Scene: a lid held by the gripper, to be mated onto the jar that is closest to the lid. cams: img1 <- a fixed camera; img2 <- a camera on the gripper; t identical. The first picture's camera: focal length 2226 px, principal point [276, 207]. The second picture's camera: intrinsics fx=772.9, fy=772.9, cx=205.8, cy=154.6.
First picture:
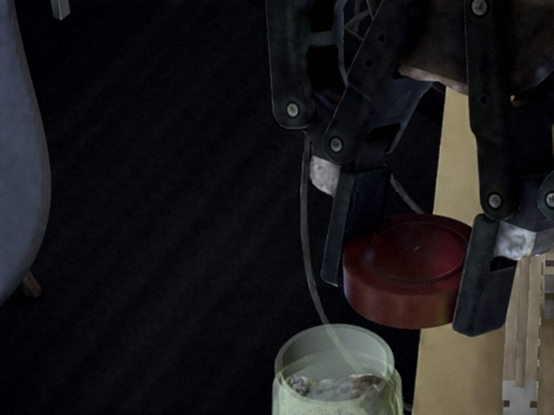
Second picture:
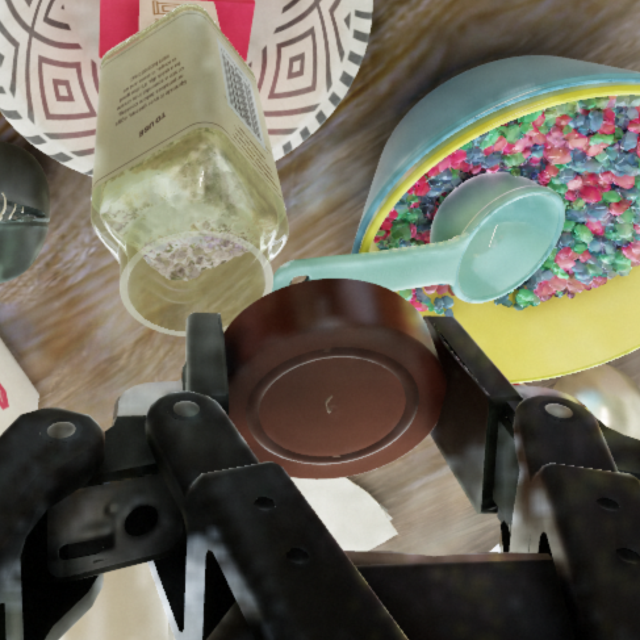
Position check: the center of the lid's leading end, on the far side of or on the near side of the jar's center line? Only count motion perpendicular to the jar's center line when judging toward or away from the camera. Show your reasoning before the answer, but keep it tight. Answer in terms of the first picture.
The first picture: leading end at [416, 286], jar at [334, 364]
The second picture: leading end at [322, 360], jar at [196, 286]
Let g be the gap along the axis, d the offset away from the first picture's camera, and s the offset to the right in the first picture
s ≈ 27.1 mm
In the first picture it looks 22.5 mm out along the axis: 0.73 g + 0.68 d - 0.02 s = 22.5
In the second picture it looks 17.1 mm out along the axis: 0.74 g - 0.58 d - 0.35 s = 17.1
Solving: g = 33.9 mm, d = -2.5 mm
=> near side

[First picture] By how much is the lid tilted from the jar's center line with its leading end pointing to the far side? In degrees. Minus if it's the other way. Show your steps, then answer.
Leading end at [416, 286]
10 mm back along its center line: [416, 259]
If it were straight, that would be at [415, 261]
The difference has a component of 2.1 px to the far side
At about 2.12 px/mm, that's 2.1 / 2.12 = 1.0 mm
Its rear end leans asin(1.0 / 10) = 6° that way, so its leading end points to the near side
=> -6
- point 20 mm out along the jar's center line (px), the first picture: [331, 317]
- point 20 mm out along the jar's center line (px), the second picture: [202, 352]
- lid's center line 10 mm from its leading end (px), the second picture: [329, 399]
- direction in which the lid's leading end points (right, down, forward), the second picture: [-0.03, -0.54, 0.84]
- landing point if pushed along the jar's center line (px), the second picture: [295, 244]
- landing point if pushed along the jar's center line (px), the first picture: [419, 366]

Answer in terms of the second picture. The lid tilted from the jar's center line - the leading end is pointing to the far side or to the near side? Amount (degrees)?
5 deg to the far side

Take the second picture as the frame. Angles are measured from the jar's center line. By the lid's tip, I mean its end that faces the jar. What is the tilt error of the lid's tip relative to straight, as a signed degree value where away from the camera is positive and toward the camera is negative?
+5°

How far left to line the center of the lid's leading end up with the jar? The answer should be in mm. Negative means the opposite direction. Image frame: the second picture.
25.4
